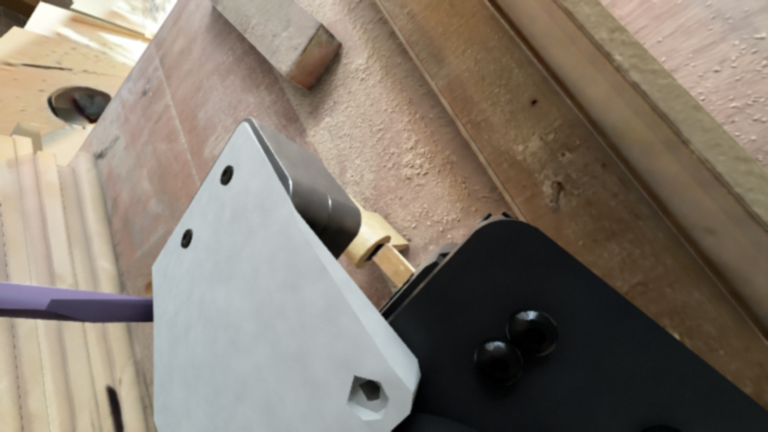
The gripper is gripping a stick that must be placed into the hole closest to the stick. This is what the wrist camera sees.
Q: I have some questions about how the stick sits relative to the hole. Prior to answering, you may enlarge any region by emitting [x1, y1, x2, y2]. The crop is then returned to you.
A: [340, 200, 440, 300]
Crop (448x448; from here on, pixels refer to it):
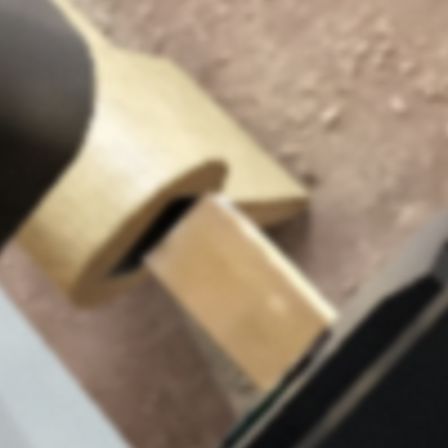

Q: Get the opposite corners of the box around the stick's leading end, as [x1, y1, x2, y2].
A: [139, 189, 223, 262]

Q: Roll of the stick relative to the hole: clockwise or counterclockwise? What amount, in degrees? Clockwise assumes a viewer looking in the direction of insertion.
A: 8° clockwise

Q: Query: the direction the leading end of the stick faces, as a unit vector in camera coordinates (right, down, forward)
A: [-0.67, -0.66, 0.34]

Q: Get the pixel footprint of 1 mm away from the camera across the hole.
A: 2.0

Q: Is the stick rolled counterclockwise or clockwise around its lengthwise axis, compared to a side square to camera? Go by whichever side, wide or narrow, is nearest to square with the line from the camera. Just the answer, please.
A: counterclockwise

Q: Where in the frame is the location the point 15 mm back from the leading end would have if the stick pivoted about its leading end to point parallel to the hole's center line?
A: (264, 312)

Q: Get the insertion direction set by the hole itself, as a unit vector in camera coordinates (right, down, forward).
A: [-0.68, -0.66, 0.34]

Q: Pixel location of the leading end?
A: (181, 226)

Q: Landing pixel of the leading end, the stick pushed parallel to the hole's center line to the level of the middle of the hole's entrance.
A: (157, 201)

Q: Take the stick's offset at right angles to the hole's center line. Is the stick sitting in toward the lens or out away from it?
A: in

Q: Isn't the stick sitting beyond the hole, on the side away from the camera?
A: No

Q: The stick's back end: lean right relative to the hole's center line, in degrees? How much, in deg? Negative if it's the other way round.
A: 0

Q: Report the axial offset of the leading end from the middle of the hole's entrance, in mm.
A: 4.6

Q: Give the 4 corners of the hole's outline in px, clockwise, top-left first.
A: (171, 198), (200, 195), (136, 270), (104, 277)

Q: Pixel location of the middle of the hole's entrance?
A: (153, 235)

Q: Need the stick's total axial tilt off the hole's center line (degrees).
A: 0
